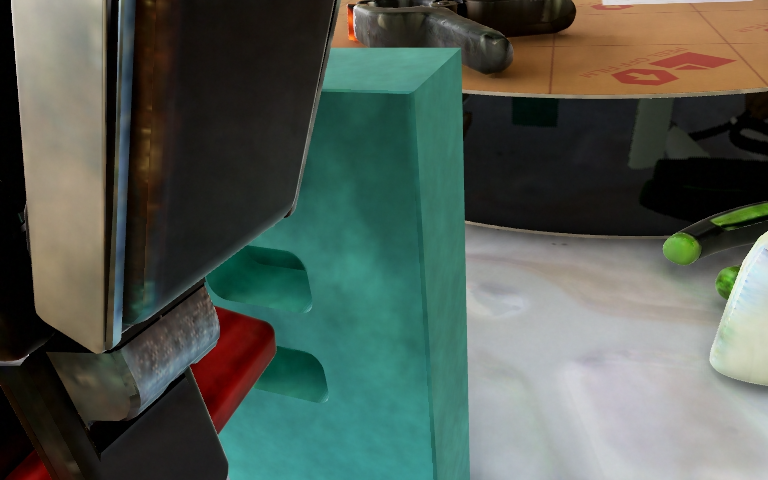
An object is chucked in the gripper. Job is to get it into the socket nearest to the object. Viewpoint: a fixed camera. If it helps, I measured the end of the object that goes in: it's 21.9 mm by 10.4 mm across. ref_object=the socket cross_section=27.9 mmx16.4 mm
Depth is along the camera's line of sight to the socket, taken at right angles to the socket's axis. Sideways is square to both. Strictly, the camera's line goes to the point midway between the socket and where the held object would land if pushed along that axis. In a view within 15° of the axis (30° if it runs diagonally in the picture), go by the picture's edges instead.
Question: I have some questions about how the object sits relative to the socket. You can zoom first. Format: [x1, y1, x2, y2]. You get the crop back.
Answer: [120, 190, 370, 440]
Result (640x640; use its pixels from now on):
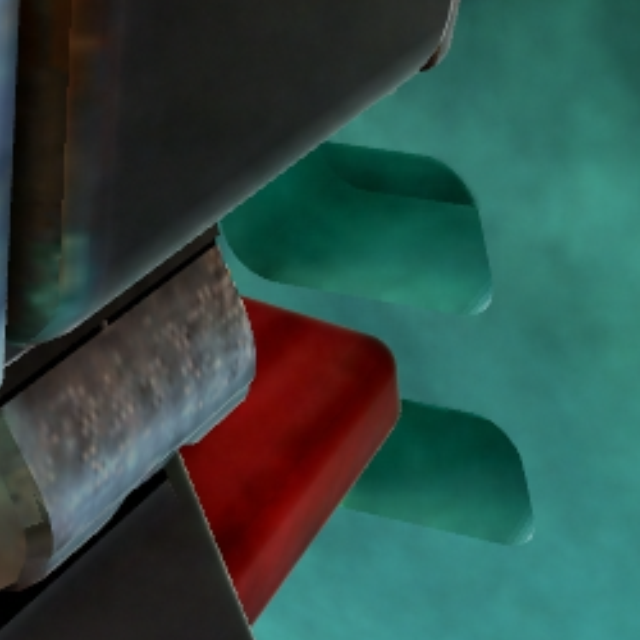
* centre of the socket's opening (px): (344, 221)
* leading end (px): (294, 337)
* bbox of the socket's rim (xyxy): [192, 122, 498, 321]
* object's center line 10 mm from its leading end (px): (228, 421)
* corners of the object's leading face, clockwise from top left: (178, 263), (405, 331), (410, 411), (192, 343)
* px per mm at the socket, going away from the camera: 7.8
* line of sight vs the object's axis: 54 degrees
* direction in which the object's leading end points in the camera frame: [0.33, -0.55, 0.77]
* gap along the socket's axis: 0.0115 m
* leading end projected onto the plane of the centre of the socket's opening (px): (367, 260)
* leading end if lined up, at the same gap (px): (270, 297)
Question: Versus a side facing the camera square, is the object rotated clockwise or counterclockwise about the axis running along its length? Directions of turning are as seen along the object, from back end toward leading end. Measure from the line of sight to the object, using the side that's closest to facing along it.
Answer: counterclockwise
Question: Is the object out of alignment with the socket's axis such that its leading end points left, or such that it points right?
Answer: left
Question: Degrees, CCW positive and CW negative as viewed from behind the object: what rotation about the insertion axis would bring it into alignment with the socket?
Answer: 10°
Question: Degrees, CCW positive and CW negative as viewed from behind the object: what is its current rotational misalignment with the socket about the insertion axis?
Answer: -10°
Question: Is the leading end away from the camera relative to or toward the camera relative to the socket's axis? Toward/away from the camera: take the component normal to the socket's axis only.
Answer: away
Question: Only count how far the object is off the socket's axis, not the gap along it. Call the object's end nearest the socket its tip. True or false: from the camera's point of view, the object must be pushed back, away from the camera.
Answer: False
